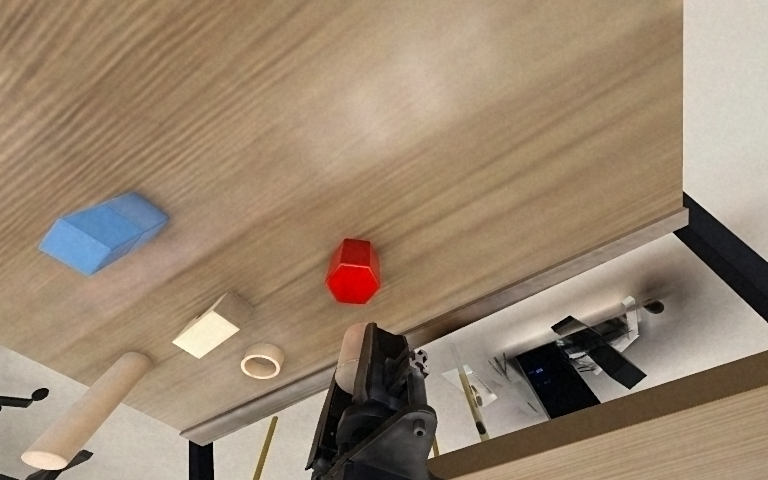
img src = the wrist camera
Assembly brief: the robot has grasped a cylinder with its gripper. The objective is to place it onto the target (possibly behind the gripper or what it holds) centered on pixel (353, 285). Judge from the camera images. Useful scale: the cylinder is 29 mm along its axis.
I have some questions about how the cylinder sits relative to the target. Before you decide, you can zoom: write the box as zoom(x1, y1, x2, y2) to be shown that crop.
zoom(290, 230, 420, 360)
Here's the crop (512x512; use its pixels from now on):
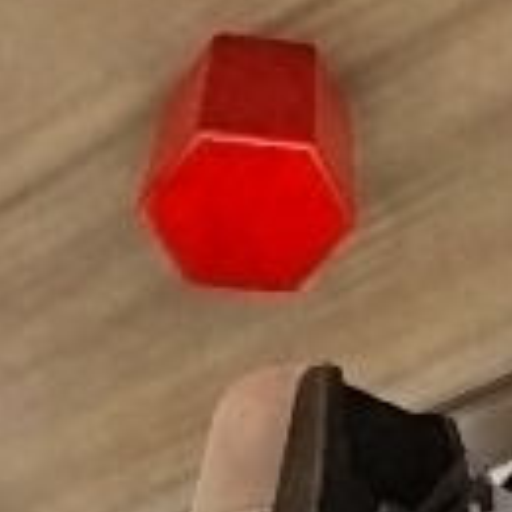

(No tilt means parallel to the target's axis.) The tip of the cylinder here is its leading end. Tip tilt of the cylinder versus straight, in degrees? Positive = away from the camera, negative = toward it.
+4.0°

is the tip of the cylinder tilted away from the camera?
yes

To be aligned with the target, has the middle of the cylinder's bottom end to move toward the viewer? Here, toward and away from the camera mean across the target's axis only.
Yes

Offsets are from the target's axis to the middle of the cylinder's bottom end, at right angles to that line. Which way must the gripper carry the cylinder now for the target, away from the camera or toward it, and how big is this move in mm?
Toward the camera, 15 mm.

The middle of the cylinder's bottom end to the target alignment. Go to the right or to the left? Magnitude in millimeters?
11 mm left

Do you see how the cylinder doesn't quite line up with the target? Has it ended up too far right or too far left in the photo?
It's ended up too far right.

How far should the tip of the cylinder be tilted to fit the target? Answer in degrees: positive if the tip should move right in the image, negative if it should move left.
-4.5°

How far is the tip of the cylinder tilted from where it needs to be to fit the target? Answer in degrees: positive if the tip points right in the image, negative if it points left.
+4.5°
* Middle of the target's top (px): [248, 219]
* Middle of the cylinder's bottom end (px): [298, 428]
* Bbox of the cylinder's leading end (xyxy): [213, 361, 384, 491]
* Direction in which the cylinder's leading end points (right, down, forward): [0.03, -0.40, 0.92]
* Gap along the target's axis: 36 mm
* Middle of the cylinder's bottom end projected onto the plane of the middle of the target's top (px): [302, 281]
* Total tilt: 6.0 degrees
